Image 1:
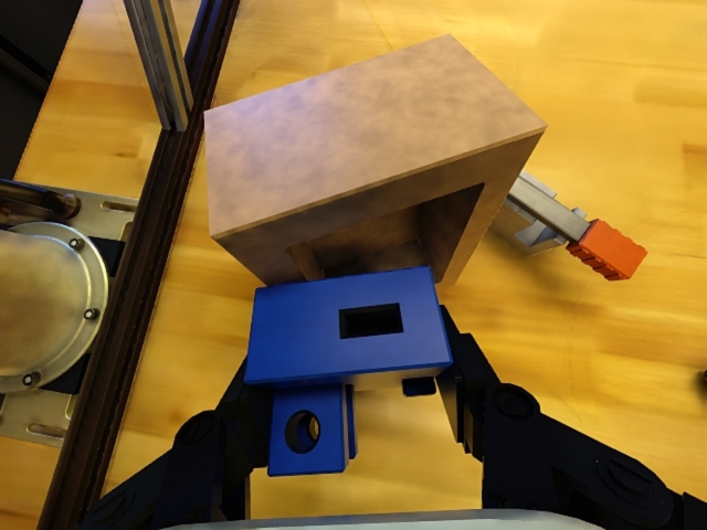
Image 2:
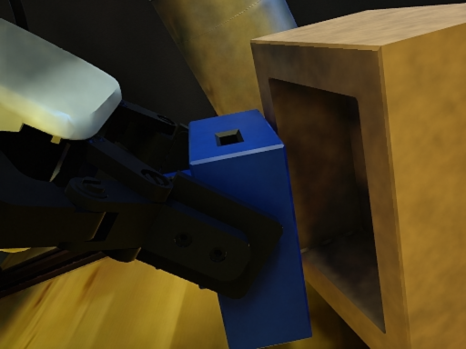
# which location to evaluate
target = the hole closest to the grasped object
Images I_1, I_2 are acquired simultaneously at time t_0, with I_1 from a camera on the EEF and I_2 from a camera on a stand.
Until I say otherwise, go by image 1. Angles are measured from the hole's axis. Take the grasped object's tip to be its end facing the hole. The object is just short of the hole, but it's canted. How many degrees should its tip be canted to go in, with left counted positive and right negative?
+13°
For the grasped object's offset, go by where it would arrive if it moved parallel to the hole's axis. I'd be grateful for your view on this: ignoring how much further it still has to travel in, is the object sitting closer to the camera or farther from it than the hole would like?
farther
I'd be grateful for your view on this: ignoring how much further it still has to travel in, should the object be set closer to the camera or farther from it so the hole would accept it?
closer
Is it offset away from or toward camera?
Away
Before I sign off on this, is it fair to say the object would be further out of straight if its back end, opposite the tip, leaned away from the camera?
No
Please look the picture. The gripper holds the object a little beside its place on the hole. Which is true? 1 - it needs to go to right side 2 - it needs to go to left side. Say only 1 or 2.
1
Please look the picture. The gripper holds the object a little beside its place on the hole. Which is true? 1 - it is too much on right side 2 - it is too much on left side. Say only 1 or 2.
2
